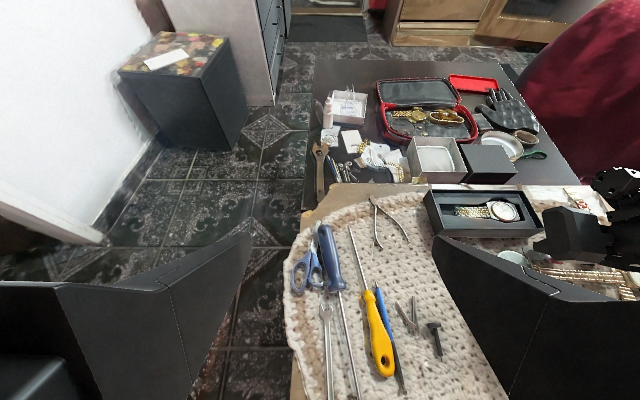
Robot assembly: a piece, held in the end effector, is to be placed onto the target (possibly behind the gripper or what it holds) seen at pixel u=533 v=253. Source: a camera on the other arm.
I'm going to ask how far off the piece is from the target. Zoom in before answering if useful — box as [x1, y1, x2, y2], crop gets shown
[490, 210, 590, 310]
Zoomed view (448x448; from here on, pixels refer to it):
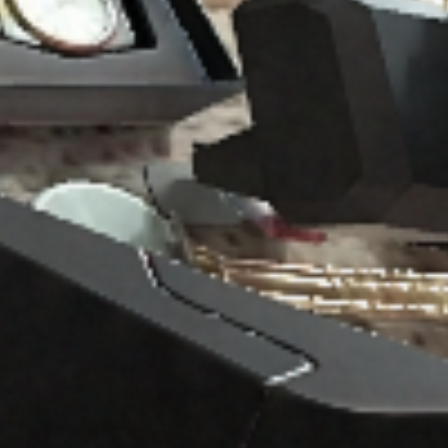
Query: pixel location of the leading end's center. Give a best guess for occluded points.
[252, 193]
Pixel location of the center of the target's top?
[194, 193]
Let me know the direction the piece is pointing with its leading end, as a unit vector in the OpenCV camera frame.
[-0.22, 0.73, 0.65]
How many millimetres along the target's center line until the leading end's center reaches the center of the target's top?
15 mm
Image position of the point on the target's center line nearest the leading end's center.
[227, 180]
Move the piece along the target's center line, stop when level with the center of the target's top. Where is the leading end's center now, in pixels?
[217, 206]
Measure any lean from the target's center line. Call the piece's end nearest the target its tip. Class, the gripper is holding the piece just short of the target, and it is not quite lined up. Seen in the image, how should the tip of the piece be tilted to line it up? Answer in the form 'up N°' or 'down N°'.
up 12°
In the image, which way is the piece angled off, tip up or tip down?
Tip down
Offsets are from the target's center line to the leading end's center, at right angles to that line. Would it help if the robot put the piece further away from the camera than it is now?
No
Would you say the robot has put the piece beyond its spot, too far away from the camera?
Yes
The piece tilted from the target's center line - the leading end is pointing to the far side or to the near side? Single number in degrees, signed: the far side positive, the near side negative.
-19
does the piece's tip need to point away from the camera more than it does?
yes
